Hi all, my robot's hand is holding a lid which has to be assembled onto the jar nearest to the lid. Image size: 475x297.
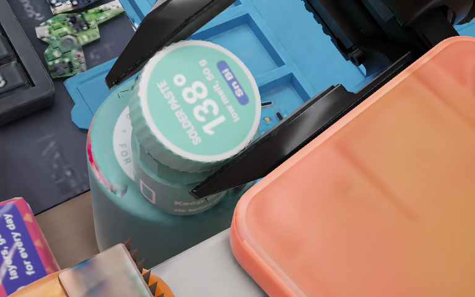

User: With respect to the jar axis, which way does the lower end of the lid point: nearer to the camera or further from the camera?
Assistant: further
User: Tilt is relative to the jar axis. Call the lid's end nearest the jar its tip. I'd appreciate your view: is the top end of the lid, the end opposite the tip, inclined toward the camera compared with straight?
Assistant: Yes
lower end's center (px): [189, 111]
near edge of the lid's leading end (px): [179, 171]
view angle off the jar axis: 31.2°
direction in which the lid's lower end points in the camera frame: [-0.37, 0.25, 0.89]
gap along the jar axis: 8.5 mm
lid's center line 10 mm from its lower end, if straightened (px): [190, 93]
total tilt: 21.1°
